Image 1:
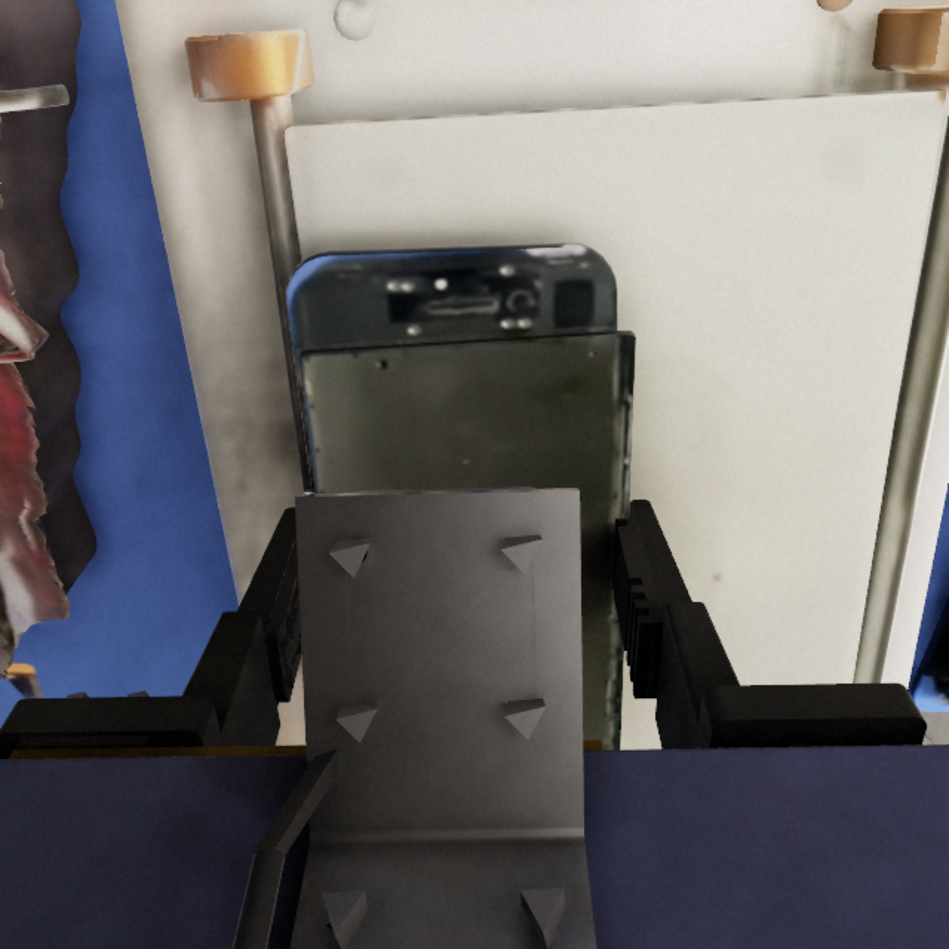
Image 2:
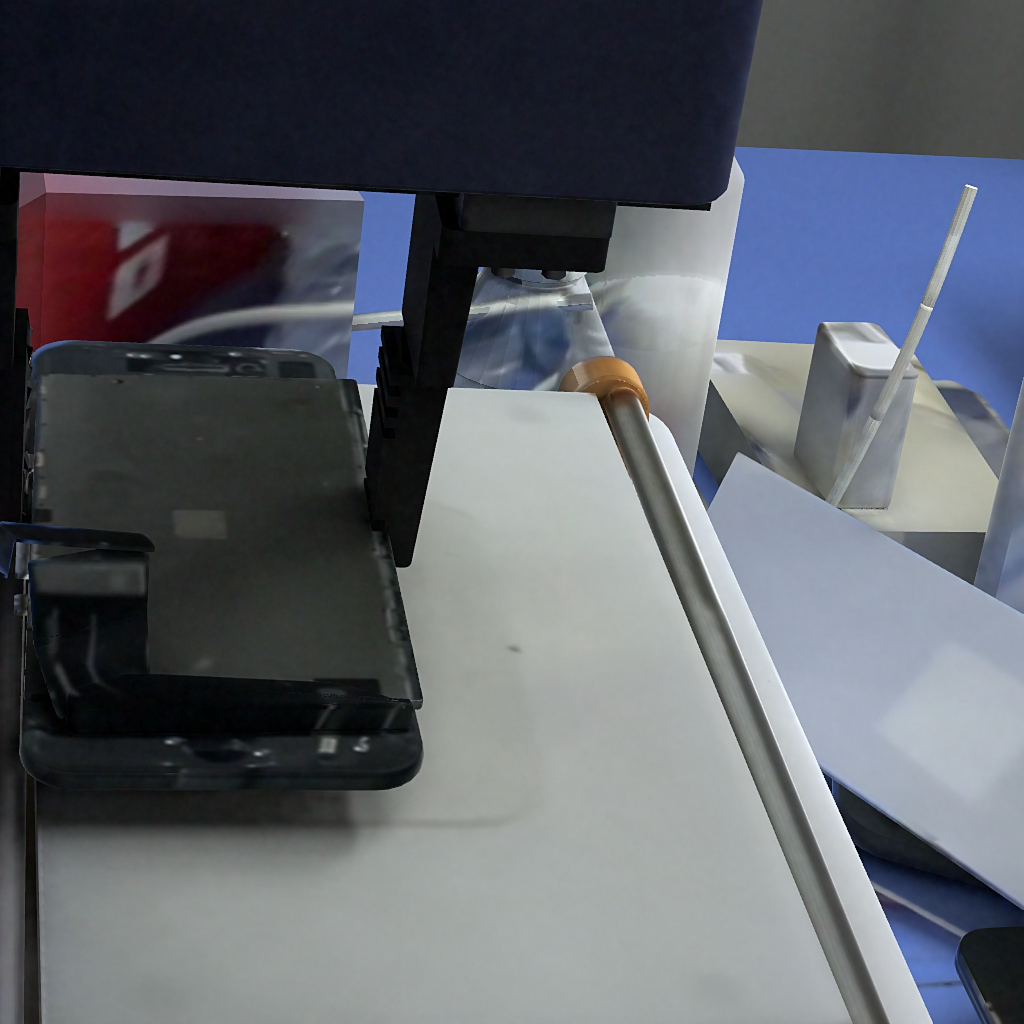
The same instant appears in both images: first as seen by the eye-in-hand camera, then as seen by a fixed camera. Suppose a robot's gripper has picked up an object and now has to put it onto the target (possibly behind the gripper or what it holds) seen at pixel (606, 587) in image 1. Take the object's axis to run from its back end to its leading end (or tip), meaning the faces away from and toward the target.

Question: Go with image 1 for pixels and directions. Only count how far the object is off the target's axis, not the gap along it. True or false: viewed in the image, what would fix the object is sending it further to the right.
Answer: True
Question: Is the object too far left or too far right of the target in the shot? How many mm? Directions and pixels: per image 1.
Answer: Left, 28.0 mm
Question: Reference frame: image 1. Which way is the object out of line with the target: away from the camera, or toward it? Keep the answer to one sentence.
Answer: It is out of line toward the camera.
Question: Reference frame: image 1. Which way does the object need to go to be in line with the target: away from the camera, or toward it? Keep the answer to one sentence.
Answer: It needs to go away from the camera.
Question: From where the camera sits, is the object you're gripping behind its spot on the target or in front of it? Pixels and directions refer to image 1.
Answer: In front
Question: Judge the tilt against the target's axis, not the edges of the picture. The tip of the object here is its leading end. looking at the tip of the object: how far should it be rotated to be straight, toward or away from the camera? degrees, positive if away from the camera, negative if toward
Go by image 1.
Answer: +2°
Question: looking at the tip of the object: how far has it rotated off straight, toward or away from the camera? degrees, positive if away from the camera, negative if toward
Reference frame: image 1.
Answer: -2°
